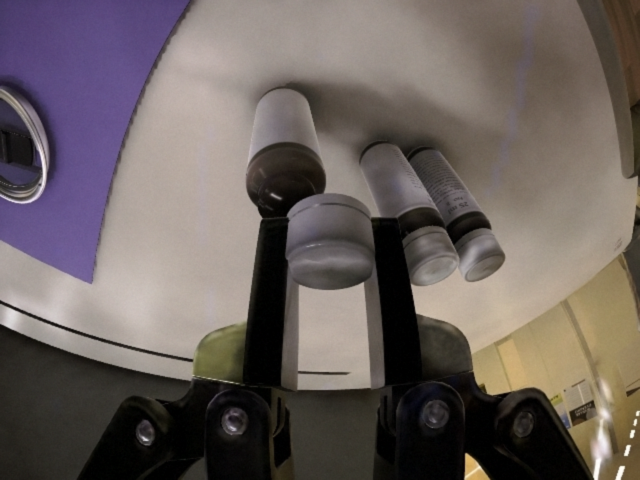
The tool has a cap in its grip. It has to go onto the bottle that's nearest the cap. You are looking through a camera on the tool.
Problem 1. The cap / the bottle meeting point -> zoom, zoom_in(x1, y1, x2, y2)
zoom_in(220, 110, 430, 320)
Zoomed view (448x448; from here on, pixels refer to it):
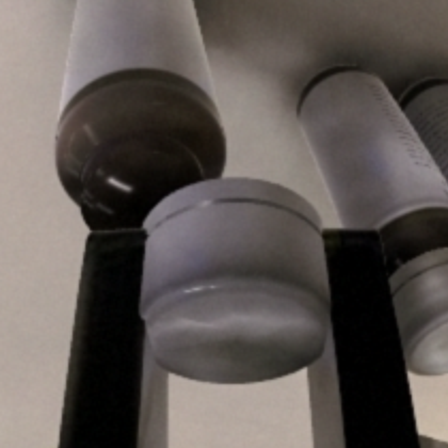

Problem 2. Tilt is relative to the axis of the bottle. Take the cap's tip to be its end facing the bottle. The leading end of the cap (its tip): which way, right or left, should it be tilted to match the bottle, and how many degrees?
Left, 7°

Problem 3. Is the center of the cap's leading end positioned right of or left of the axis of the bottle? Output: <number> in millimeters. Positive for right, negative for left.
10

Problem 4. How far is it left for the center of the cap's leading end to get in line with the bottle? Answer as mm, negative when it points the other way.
10

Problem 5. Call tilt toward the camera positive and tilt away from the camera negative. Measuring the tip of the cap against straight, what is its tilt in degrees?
+3°

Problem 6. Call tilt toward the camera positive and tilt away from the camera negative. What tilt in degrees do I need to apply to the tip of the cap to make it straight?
-3°
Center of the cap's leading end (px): [232, 241]
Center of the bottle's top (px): [143, 206]
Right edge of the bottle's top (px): [206, 198]
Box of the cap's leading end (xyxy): [140, 175, 324, 294]
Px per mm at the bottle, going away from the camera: 5.9
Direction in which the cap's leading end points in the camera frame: [-0.01, -0.80, 0.60]
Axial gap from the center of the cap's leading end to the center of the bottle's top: 9 mm
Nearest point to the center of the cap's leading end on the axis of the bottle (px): [146, 256]
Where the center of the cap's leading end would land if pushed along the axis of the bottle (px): [223, 193]
